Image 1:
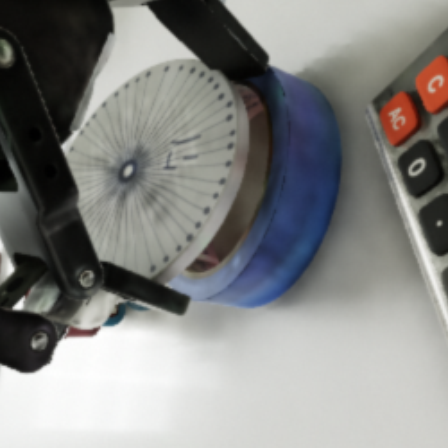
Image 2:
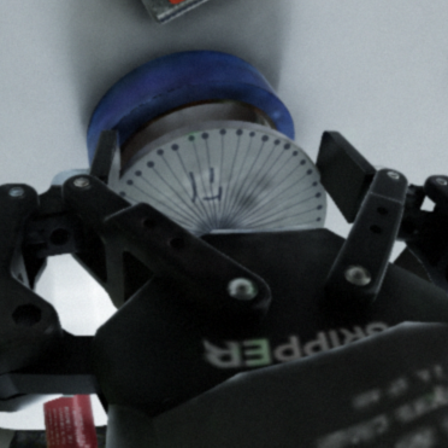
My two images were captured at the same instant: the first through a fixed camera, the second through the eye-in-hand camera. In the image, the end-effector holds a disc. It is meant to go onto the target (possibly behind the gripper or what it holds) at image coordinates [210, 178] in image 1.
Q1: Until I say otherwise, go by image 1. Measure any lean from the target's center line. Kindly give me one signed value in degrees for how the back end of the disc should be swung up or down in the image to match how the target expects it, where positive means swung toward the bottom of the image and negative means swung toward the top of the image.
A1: +14°
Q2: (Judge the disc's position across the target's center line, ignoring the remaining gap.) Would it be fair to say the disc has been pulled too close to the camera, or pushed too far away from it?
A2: pushed
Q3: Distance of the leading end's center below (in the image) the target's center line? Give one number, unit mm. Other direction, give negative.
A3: 7.7
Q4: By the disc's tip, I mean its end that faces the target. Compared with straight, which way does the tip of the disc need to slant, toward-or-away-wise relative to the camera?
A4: Toward the camera
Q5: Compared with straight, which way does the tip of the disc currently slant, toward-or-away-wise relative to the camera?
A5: Away from the camera
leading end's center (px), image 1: [144, 179]
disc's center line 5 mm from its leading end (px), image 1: [135, 174]
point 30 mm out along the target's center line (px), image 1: [141, 158]
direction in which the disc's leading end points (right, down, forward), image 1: [0.59, 0.37, 0.72]
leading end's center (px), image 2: [215, 223]
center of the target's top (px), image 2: [198, 168]
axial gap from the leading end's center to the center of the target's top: 20.8 mm
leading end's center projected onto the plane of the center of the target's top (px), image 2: [202, 189]
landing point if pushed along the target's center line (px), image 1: [189, 191]
